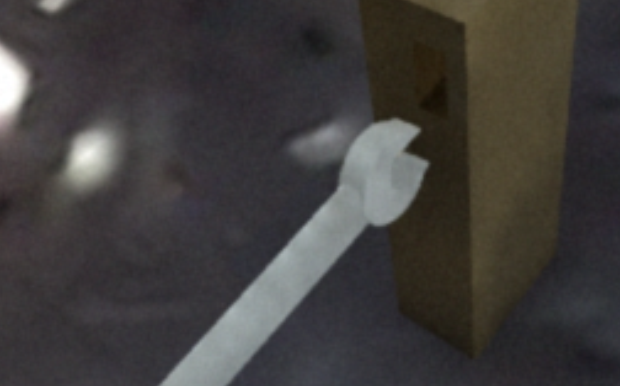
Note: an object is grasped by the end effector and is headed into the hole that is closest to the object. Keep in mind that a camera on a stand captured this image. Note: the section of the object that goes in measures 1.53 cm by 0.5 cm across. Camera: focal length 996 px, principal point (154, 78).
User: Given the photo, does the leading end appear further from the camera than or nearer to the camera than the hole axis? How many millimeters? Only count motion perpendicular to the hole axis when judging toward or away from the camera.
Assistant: 5.0 mm further
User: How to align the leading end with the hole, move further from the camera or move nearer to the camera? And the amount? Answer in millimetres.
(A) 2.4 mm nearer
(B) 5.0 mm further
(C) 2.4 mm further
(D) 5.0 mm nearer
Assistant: D
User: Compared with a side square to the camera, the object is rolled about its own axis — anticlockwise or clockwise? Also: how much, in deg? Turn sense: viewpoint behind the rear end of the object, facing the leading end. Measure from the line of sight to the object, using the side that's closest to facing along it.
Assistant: 34° anticlockwise
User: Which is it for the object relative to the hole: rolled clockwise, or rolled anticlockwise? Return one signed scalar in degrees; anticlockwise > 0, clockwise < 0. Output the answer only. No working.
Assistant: 8
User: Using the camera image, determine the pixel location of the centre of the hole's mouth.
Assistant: (430, 81)
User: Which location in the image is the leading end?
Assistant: (412, 140)
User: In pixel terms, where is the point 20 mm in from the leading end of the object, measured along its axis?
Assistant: (333, 229)
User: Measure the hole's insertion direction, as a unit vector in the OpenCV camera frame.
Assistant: [0.68, -0.64, 0.37]
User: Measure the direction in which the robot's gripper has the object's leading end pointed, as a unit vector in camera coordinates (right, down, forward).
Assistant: [0.68, -0.63, 0.37]
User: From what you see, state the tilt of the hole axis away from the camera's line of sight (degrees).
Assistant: 58
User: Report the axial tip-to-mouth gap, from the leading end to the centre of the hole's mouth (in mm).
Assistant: 7.2
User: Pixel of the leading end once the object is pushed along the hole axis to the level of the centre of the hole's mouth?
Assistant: (439, 110)
